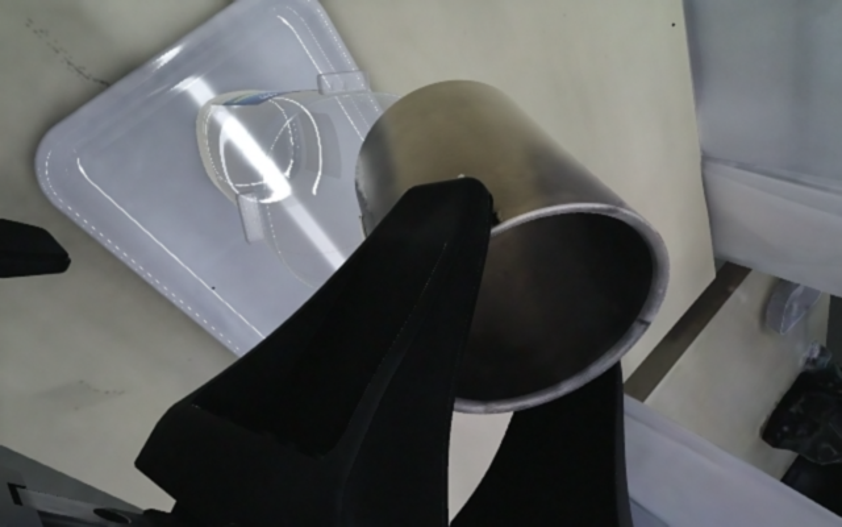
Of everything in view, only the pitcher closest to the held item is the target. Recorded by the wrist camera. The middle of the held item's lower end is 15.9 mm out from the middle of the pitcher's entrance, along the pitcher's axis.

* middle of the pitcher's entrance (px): [368, 197]
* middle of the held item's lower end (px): [447, 174]
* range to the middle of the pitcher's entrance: 18.3 cm
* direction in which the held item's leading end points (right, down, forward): [-0.23, -0.61, 0.76]
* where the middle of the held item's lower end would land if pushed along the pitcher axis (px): [424, 167]
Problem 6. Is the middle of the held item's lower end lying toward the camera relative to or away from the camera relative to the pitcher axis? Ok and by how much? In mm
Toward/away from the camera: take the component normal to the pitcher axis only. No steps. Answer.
away, 19.4 mm
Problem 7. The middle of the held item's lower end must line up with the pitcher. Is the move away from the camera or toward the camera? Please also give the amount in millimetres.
toward, 19.4 mm
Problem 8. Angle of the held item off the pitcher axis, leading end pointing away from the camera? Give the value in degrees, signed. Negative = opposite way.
11
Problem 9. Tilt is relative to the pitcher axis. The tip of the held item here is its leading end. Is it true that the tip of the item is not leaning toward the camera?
Yes
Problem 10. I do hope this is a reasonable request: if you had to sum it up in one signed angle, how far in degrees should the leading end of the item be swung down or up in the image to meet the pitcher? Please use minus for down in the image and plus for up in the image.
-22°
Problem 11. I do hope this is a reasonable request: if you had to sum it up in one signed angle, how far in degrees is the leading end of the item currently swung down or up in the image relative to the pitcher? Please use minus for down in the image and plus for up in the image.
+22°
